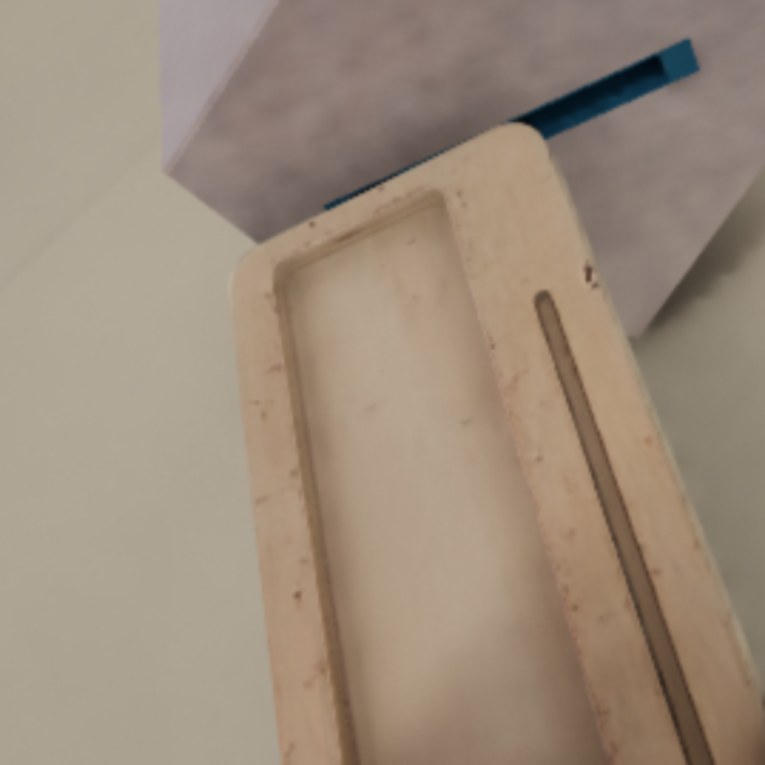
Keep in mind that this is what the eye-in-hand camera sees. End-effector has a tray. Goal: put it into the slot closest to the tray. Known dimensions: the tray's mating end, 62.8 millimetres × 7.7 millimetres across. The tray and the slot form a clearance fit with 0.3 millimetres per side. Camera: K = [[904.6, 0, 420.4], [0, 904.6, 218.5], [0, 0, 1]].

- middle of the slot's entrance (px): (504, 140)
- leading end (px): (379, 198)
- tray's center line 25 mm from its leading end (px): (408, 318)
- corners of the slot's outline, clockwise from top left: (348, 196), (659, 54), (670, 81), (369, 216)
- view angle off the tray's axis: 54°
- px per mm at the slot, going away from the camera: 3.3
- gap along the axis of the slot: 9.5 mm
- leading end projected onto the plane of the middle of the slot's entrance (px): (371, 157)
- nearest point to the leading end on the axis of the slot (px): (517, 179)

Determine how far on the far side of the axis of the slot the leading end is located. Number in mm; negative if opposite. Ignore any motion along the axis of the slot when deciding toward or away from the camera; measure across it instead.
-5.1

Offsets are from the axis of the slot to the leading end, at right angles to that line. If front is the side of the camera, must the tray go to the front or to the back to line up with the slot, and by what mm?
To the back, 5.1 mm.

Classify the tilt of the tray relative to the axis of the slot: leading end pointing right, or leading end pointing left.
left

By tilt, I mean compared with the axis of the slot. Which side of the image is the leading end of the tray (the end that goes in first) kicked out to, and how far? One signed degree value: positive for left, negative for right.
2°
